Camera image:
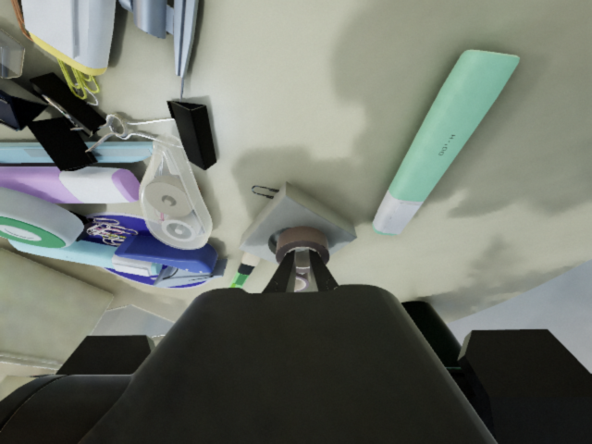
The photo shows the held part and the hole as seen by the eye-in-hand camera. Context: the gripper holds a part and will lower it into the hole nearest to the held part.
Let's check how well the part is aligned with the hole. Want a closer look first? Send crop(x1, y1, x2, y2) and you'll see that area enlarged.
crop(260, 200, 380, 320)
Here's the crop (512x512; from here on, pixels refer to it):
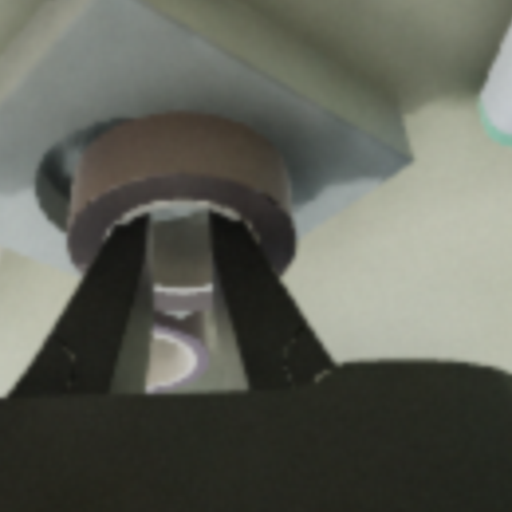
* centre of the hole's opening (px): (143, 192)
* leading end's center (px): (180, 186)
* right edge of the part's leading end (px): (288, 187)
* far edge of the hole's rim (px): (145, 255)
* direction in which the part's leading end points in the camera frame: [0.02, -0.69, 0.73]
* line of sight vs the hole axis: 51°
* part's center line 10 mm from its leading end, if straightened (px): (182, 229)
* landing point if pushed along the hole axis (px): (180, 181)
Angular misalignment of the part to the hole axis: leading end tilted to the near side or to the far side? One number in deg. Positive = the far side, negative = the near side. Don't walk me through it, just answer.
1
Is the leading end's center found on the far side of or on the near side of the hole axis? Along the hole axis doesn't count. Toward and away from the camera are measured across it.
near side
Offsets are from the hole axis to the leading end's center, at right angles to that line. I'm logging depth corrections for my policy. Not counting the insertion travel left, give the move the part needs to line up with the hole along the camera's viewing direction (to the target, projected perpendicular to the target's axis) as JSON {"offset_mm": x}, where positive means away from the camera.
{"offset_mm": 3.5}
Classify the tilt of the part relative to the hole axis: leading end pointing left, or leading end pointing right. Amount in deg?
1° right
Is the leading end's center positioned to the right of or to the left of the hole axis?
right
